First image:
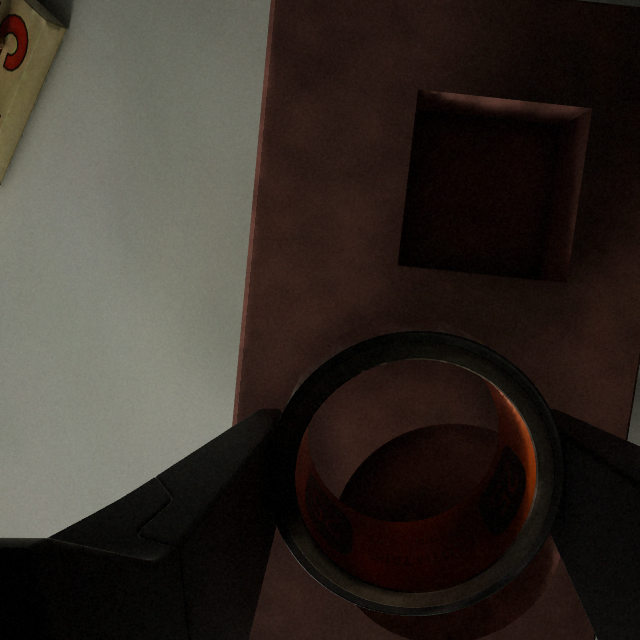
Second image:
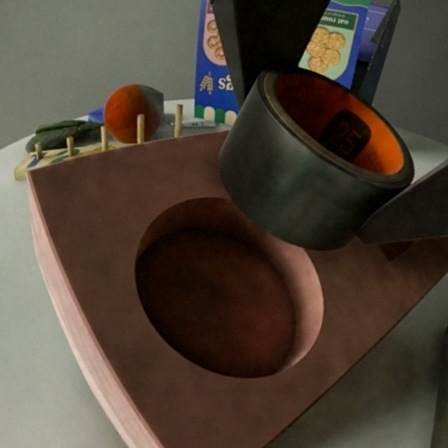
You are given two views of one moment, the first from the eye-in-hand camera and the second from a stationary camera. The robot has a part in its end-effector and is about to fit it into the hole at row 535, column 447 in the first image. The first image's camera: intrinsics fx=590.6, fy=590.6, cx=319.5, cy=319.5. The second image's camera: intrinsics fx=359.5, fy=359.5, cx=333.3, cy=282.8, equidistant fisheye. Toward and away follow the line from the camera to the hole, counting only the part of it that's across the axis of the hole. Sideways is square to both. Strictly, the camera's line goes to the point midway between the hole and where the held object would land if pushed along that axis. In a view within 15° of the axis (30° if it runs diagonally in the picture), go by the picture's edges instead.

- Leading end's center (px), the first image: (402, 431)
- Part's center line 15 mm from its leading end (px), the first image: (410, 456)
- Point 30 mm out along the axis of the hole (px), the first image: (485, 616)
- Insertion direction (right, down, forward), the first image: [0.00, -0.10, 0.99]
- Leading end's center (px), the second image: (294, 185)
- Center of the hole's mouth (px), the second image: (237, 278)
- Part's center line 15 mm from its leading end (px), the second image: (322, 148)
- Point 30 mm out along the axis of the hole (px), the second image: (297, 207)
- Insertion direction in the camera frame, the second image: [-0.57, 0.44, 0.69]
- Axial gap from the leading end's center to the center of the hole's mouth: 11 mm
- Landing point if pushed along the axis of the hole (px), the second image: (275, 208)
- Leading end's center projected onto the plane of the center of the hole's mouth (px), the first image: (394, 416)
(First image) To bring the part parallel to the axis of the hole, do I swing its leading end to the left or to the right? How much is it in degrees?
2° left
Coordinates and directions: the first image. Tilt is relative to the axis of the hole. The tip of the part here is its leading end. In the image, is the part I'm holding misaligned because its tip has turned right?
Yes
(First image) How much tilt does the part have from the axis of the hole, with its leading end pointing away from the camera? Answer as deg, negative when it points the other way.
1
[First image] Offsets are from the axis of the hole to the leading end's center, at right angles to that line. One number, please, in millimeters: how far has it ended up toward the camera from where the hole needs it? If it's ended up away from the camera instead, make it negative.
+30 mm
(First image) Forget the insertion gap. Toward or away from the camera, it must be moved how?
Away from the camera
